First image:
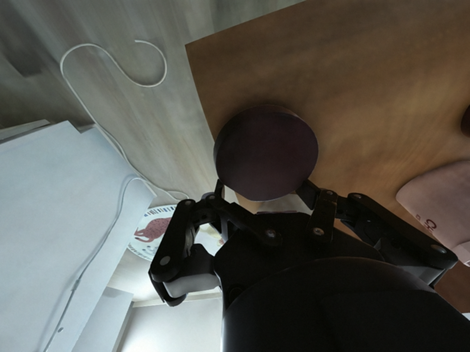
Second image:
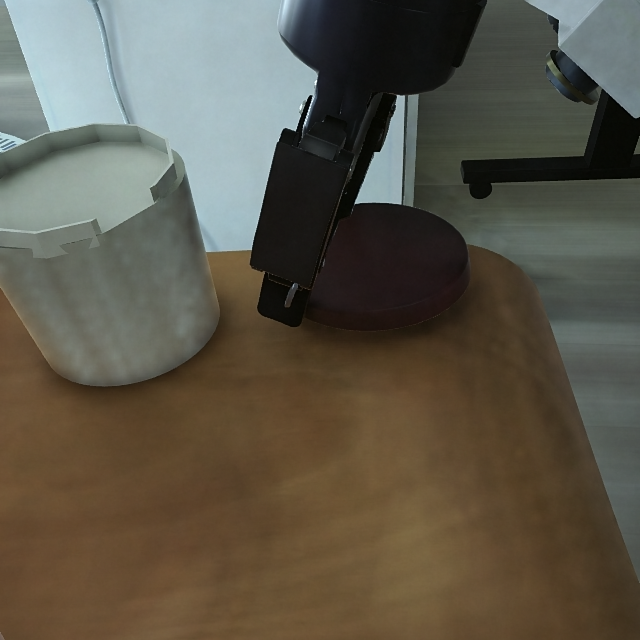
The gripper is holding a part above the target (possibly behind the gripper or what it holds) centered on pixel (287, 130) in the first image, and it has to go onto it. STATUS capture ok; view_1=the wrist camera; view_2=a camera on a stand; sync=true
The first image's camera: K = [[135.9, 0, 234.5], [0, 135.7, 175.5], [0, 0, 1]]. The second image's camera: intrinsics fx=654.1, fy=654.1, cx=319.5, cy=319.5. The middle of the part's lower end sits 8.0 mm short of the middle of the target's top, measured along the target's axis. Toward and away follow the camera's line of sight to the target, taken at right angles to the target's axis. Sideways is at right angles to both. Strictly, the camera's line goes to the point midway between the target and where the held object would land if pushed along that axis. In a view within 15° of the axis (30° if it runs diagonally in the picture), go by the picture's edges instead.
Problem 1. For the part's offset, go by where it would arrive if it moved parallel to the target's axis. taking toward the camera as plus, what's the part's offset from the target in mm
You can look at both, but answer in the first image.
-6 mm

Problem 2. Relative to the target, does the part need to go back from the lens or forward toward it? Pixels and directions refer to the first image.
Forward toward the lens, 6 mm.

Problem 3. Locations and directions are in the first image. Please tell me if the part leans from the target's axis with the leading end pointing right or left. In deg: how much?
Right, 1°

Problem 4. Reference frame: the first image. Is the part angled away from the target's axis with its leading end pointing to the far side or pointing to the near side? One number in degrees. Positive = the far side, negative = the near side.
-2

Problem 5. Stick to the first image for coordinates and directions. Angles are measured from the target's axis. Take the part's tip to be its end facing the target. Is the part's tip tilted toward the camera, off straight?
Yes.
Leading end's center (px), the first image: (260, 158)
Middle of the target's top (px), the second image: (409, 321)
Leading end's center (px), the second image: (371, 272)
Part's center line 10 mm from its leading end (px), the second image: (370, 256)
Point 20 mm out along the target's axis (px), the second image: (411, 290)
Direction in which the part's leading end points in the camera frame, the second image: [0.09, 0.75, 0.65]
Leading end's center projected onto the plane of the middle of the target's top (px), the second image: (371, 284)
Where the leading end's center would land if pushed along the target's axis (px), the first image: (258, 154)

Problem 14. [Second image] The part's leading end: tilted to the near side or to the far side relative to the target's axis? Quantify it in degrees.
0°

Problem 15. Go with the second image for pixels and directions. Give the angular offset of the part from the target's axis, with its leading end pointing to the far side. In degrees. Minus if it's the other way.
0
